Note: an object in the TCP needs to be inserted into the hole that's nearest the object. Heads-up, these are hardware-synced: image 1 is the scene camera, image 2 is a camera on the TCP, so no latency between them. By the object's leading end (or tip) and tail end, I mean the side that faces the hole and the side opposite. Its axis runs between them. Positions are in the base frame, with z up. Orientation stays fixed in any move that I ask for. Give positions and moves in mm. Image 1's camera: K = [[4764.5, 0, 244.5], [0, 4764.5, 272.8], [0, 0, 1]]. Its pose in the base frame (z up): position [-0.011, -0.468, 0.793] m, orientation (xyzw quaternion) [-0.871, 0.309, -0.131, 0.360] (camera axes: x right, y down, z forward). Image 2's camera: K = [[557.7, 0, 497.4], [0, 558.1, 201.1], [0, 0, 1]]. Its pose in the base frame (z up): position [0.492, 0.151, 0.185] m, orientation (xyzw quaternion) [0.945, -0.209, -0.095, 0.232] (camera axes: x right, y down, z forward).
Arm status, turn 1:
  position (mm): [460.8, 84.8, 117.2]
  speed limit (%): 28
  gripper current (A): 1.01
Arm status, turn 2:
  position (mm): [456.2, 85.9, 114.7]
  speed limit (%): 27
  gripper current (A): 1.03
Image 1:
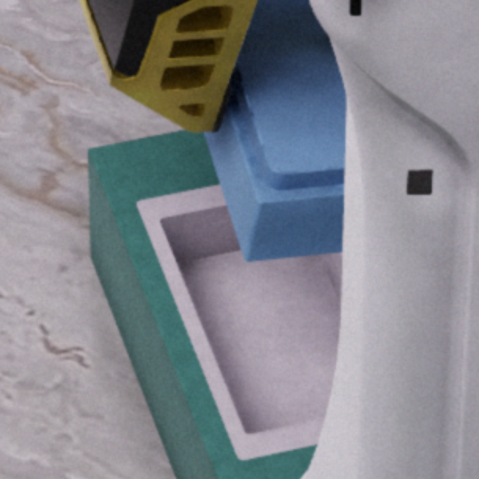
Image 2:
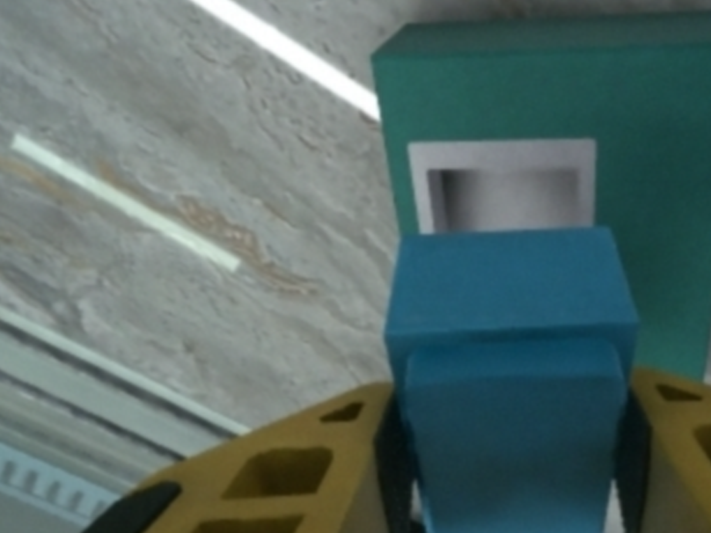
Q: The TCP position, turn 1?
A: [460.8, 84.8, 117.2]
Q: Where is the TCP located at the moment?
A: [456.2, 85.9, 114.7]
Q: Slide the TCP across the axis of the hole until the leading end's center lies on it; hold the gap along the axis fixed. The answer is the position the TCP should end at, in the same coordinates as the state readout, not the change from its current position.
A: [448.9, 76.5, 114.7]
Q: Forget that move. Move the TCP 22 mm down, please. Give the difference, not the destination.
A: [0.0, 0.0, -22.0]
